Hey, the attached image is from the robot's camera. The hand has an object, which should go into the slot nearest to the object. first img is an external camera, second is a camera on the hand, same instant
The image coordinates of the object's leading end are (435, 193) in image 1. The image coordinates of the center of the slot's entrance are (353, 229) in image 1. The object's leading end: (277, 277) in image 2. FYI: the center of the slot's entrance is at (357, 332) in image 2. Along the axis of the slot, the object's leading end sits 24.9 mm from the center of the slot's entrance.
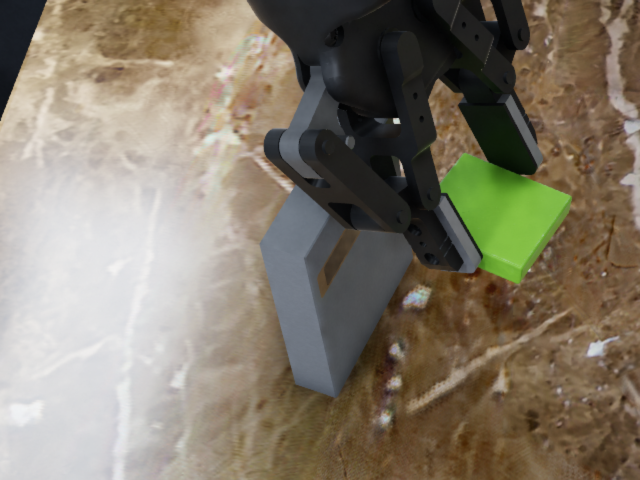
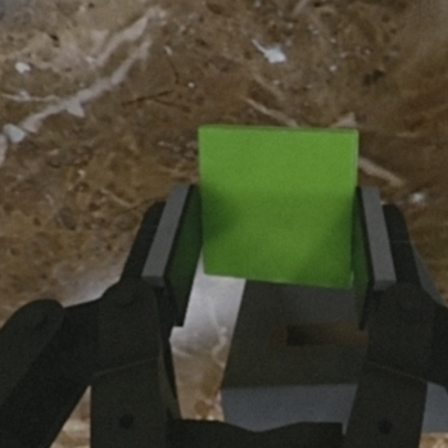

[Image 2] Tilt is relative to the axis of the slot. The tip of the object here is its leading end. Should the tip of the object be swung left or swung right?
It should be swung right.

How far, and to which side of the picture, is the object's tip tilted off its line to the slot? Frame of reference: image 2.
4° to the left

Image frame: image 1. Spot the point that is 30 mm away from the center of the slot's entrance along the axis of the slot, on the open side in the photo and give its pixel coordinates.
(421, 250)

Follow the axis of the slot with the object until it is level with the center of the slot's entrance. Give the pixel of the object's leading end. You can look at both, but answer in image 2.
(282, 340)

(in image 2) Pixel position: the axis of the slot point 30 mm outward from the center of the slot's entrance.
(356, 255)

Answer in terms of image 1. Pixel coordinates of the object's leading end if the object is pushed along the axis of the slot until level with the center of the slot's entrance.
(379, 177)

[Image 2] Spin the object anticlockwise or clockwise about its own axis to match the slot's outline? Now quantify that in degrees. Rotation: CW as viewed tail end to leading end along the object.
anticlockwise, 10°

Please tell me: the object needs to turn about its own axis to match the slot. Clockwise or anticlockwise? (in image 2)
anticlockwise

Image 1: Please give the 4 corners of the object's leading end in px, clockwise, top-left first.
(464, 150), (461, 168), (406, 238), (409, 220)

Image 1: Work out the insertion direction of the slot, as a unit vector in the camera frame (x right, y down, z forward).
[-0.89, -0.27, 0.36]

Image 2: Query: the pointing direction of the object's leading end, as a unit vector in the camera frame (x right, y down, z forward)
[-0.01, 0.97, 0.24]

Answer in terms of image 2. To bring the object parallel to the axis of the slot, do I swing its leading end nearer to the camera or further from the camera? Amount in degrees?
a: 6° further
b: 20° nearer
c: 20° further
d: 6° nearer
a

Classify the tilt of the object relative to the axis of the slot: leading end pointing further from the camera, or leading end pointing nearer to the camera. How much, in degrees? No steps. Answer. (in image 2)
nearer, 6°

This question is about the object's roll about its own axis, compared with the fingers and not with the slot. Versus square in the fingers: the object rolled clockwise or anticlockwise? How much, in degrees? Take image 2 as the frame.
clockwise, 11°

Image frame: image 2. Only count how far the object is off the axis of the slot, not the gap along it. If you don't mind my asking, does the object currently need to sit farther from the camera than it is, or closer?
farther

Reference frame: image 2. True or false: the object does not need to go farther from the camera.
False

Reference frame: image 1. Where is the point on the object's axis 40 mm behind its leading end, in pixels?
(526, 232)

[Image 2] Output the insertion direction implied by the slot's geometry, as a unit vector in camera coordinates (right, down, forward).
[0.06, 0.94, 0.34]

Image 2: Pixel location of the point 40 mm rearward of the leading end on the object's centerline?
(278, 155)
